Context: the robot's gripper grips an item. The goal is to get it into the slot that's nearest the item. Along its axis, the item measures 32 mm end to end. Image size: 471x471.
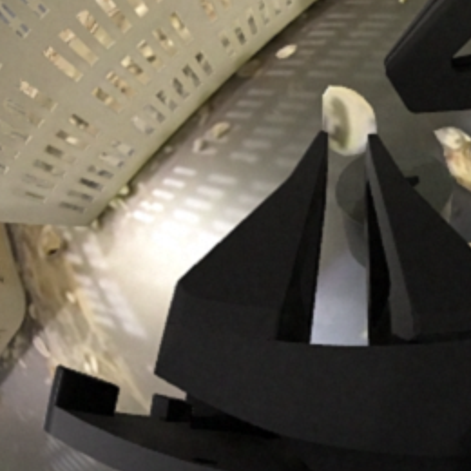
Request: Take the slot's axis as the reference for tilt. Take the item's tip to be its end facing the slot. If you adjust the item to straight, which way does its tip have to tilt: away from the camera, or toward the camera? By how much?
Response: Toward the camera, 11 degrees
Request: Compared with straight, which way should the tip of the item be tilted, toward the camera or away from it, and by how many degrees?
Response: Toward the camera, 11°
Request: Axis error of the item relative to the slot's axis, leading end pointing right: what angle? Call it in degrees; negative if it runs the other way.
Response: -1
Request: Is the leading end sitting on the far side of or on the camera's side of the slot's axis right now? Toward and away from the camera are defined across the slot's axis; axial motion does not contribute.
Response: camera's side
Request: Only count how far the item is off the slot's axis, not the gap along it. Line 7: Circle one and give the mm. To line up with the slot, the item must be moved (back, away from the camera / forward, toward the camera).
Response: Back, away from the camera, 6 mm
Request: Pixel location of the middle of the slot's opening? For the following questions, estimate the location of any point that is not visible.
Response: (393, 183)
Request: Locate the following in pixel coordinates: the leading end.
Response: (353, 153)
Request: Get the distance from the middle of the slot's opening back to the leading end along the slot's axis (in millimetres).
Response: 23
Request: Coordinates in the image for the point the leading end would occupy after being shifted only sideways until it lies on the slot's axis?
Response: (389, 139)
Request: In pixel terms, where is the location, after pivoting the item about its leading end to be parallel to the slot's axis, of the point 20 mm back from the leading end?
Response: (344, 107)
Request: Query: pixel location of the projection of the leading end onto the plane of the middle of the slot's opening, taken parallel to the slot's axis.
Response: (360, 197)
